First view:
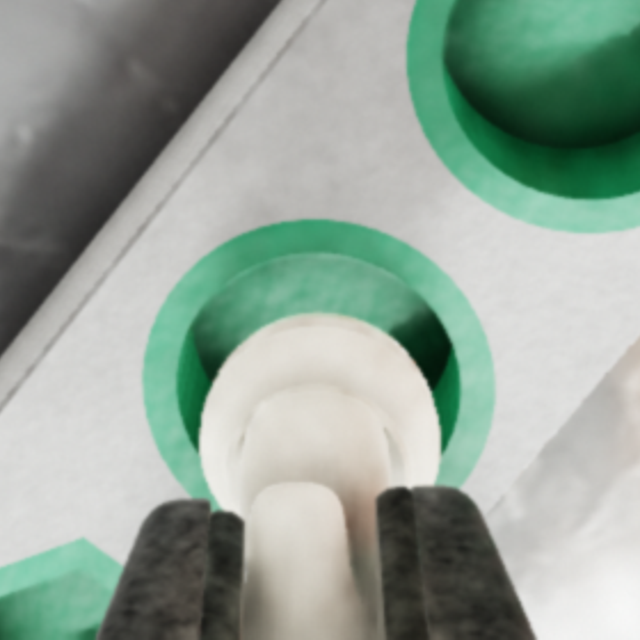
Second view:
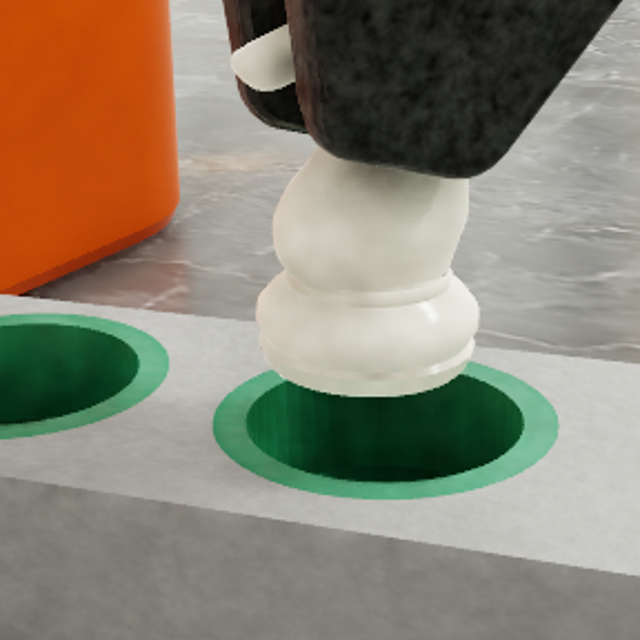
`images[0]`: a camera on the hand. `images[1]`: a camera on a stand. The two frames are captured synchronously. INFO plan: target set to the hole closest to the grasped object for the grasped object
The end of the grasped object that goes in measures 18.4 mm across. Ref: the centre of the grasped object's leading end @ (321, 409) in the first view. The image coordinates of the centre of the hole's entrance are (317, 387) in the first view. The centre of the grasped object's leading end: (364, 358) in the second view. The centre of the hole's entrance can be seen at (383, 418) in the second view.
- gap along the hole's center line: 5.6 mm
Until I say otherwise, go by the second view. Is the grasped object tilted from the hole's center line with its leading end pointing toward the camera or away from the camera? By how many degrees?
toward, 1°
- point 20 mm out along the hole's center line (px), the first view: (306, 546)
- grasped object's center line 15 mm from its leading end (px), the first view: (314, 541)
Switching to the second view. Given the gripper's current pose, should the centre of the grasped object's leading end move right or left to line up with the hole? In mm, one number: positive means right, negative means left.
+1.6
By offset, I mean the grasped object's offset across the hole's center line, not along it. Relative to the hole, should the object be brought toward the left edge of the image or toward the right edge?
It should be brought toward the right edge.
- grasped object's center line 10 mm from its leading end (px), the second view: (369, 244)
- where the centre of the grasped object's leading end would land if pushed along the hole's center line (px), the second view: (364, 418)
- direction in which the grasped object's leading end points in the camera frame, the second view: [0.01, 0.90, 0.43]
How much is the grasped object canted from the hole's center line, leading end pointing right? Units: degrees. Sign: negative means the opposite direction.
-2
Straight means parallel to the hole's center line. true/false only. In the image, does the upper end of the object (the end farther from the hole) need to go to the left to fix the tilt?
true
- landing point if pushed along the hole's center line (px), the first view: (324, 371)
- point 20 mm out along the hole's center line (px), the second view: (384, 192)
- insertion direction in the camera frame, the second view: [0.05, 0.90, 0.44]
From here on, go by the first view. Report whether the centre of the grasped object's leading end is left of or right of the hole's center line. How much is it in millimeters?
right, 0.4 mm
